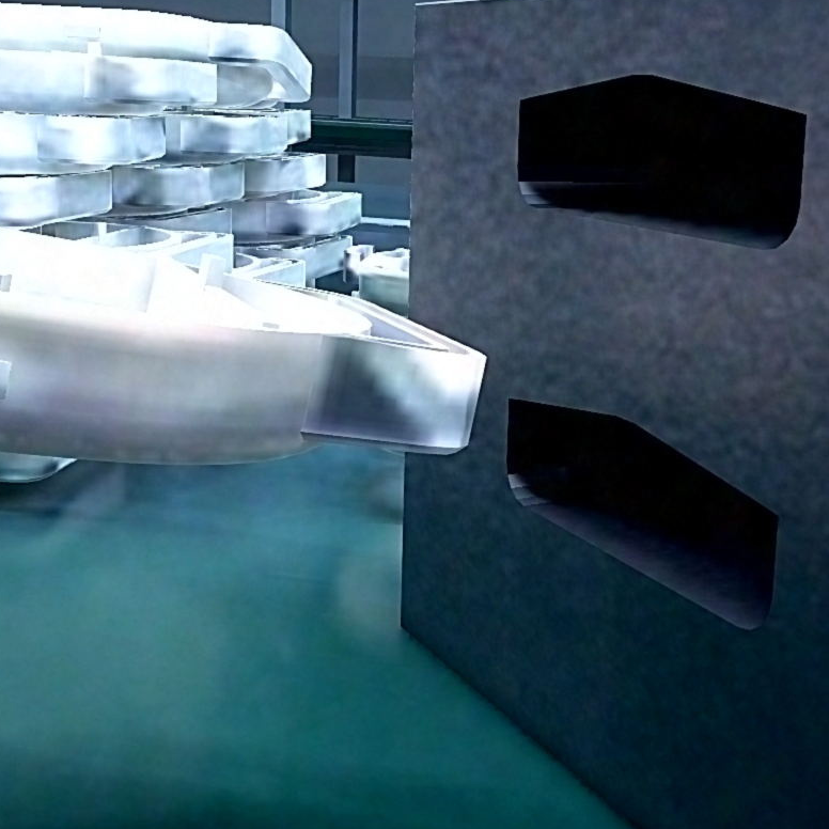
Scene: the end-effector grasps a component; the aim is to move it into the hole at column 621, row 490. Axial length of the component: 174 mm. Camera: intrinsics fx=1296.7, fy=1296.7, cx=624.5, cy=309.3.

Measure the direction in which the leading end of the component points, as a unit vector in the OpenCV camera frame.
[0.84, 0.16, 0.51]

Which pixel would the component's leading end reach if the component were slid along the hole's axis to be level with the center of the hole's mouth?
[602, 353]

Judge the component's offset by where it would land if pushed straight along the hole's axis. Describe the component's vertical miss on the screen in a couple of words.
Too far up

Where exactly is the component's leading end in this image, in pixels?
[411, 368]

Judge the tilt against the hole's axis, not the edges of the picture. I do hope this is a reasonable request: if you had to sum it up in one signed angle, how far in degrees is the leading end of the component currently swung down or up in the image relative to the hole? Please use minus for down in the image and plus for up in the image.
-12.1°

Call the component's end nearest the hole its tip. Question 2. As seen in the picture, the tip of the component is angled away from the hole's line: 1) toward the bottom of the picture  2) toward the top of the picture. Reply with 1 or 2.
1

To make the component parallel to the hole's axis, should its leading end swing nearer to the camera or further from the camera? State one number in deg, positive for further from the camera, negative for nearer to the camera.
1.2

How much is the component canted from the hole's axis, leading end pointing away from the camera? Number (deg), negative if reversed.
-1.2

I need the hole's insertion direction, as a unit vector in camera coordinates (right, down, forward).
[0.83, -0.05, 0.56]

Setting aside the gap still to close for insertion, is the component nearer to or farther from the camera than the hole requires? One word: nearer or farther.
farther
